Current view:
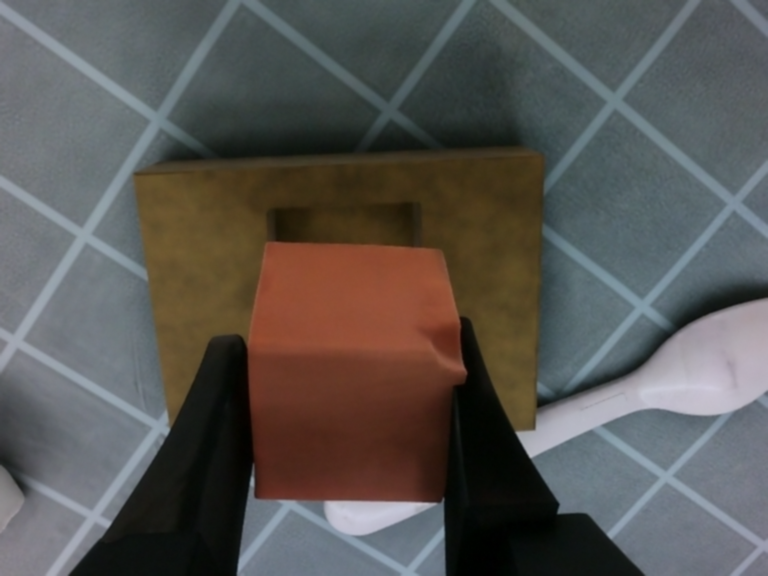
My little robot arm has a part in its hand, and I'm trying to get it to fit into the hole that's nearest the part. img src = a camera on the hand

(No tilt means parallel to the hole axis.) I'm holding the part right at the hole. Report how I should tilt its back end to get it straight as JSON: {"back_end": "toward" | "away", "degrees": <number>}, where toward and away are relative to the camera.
{"back_end": "toward", "degrees": 15}

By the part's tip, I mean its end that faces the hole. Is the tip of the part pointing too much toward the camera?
Yes

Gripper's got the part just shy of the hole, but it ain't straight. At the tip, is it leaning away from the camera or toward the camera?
Toward

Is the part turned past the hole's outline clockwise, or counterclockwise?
clockwise

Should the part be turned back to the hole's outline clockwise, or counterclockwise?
counterclockwise

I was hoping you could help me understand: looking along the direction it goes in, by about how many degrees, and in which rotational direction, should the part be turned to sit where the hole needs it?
6° counterclockwise

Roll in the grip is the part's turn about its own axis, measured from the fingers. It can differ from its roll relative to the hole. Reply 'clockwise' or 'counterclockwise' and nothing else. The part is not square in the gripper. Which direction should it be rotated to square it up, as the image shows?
counterclockwise

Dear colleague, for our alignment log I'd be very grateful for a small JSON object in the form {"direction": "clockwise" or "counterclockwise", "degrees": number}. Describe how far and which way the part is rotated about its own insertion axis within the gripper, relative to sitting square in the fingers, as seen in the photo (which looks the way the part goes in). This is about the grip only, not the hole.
{"direction": "clockwise", "degrees": 6}

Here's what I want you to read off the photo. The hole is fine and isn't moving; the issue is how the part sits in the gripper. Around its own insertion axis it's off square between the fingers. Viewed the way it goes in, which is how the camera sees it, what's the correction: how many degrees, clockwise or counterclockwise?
6 degrees counterclockwise
